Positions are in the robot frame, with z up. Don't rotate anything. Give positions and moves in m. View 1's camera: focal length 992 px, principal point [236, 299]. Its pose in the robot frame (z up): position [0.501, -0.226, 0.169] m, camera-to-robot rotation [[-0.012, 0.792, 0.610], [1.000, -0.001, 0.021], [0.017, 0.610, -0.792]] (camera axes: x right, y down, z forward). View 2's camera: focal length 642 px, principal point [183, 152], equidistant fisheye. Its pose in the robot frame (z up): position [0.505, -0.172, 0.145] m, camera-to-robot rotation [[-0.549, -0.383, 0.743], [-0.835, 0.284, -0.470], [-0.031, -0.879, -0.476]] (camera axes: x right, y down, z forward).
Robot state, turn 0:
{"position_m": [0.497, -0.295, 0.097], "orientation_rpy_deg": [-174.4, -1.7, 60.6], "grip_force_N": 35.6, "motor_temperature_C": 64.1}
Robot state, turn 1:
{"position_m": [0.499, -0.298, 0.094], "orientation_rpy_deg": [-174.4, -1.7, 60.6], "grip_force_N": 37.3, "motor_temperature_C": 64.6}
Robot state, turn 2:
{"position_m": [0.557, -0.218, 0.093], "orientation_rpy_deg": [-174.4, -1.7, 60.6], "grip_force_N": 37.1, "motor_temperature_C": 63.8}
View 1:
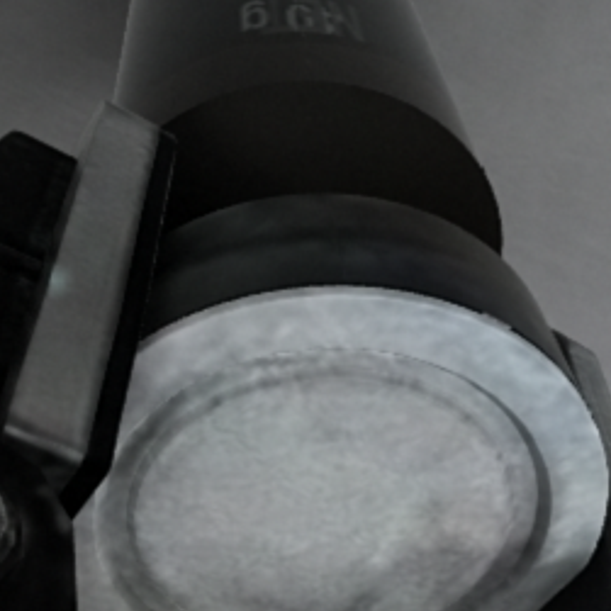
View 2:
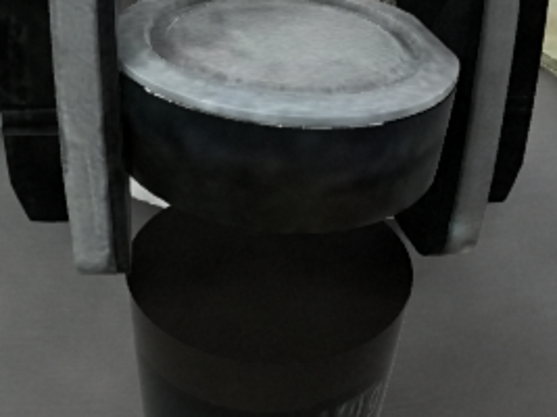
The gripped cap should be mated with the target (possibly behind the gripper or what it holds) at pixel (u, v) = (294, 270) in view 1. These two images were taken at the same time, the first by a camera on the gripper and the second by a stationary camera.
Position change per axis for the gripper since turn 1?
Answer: [0.058, 0.080, -0.001]
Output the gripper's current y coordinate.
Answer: -0.218 m
